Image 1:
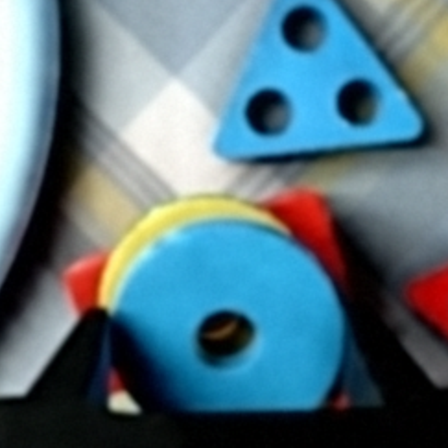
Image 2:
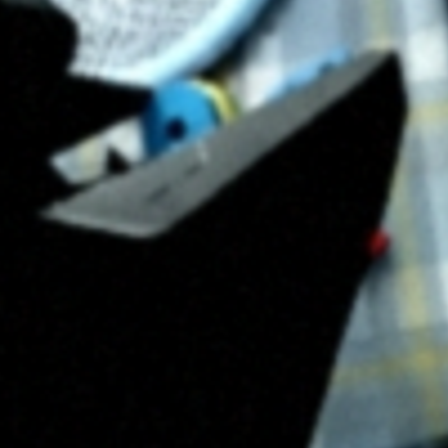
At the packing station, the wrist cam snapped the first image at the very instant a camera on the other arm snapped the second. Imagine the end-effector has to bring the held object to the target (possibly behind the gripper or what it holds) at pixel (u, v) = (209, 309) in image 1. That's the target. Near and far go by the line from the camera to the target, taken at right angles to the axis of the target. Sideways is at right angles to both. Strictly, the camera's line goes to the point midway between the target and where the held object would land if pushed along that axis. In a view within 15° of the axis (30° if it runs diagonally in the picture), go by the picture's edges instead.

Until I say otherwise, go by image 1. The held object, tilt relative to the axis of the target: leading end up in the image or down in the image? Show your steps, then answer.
Leading end at (226, 327)
10 mm back along its center line: (227, 345)
If it were straight, that would be at (227, 337)
The difference has a component of 8.6 px down in the image
At about 5.37 px/mm, that's 8.6 / 5.37 = 1.6 mm
Its rear end leans asin(1.6 / 10) = 9° that way, so its leading end points up in the image
So: up

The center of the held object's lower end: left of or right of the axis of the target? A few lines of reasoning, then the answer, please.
Leading end at (226, 327), target at (209, 309)
Gap along the axis ≈ 5.5 mm
Pushed straight on, it lands at (225, 322)
Its miss has a component of 15.6 px right
Scale that way ≈ 5.02 px/mm
Offset = 15.6 / 5.02 = 3.1 mm
So: right

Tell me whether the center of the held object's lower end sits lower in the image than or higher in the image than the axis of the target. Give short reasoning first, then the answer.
Leading end at (226, 327), target at (209, 309)
Gap along the axis ≈ 5.5 mm
Pushed straight on, it lands at (225, 322)
Its miss has a component of 12.5 px down in the image
Scale that way ≈ 4.94 px/mm
Offset = 12.5 / 4.94 = 2.5 mm
So: lower

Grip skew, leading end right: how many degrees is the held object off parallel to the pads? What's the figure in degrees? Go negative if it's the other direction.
0
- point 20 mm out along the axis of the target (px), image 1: (210, 328)
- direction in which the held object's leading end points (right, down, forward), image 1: [-0.01, -0.26, 0.97]
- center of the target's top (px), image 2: (191, 127)
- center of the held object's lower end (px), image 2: (186, 132)
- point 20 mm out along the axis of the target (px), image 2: (169, 115)
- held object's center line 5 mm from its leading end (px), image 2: (179, 130)
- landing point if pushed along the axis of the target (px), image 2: (192, 135)
